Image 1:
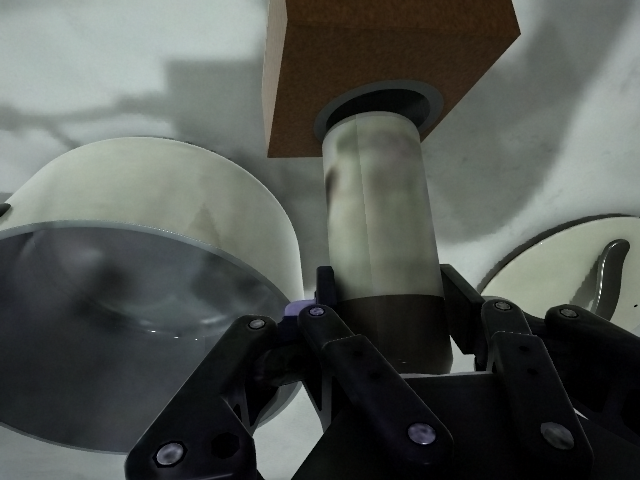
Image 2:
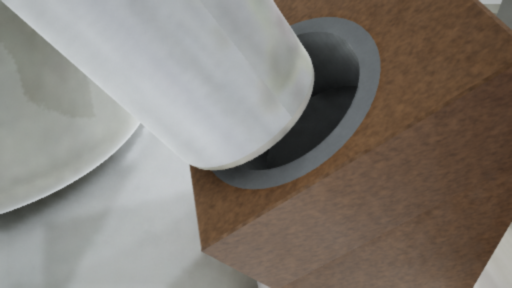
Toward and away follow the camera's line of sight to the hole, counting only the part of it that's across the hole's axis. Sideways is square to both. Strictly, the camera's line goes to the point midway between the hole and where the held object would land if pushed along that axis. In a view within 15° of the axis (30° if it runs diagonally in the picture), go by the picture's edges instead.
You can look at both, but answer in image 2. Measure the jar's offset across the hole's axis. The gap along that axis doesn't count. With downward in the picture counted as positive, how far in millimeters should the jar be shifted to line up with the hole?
-10 mm

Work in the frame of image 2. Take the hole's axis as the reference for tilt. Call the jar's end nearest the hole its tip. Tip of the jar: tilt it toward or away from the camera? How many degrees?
Away, 4°

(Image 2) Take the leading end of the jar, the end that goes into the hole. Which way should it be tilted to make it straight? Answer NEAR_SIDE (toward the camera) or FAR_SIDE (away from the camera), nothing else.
FAR_SIDE

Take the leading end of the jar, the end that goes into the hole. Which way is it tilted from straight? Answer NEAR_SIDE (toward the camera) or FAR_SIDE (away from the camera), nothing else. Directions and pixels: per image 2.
NEAR_SIDE

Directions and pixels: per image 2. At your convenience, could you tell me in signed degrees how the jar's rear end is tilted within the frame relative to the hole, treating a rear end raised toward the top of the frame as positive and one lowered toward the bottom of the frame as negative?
+5°

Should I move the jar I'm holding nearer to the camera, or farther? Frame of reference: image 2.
I should move it nearer.

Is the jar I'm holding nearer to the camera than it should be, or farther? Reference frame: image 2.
It's farther than it should be.

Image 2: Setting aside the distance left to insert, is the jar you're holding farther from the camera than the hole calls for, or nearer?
Farther
